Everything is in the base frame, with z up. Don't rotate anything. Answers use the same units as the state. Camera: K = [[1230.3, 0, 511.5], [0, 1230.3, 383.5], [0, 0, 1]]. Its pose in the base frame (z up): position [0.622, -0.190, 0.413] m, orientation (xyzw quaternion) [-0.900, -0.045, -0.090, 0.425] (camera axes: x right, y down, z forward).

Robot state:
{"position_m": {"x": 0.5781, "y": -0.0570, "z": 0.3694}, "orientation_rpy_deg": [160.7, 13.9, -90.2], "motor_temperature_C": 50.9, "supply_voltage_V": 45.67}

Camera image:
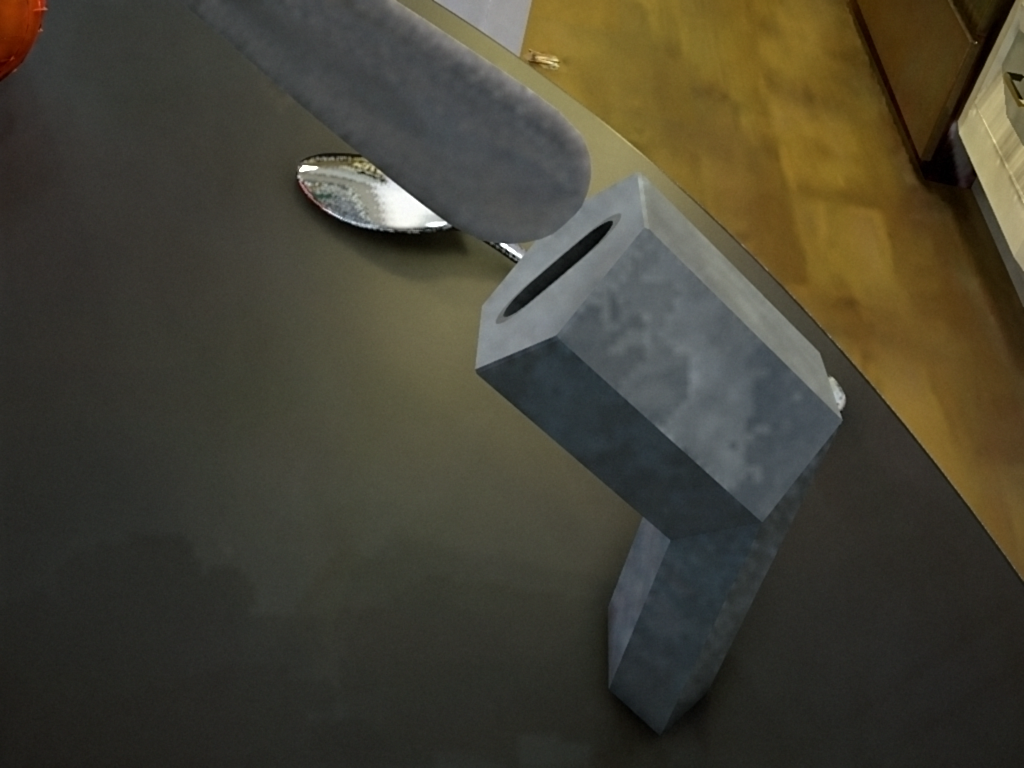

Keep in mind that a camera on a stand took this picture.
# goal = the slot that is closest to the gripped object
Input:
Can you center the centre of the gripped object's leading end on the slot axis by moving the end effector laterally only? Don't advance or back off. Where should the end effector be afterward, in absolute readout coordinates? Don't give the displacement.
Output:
{"x": 0.5732, "y": -0.0496, "z": 0.3606}
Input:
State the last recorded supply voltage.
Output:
45.67 V
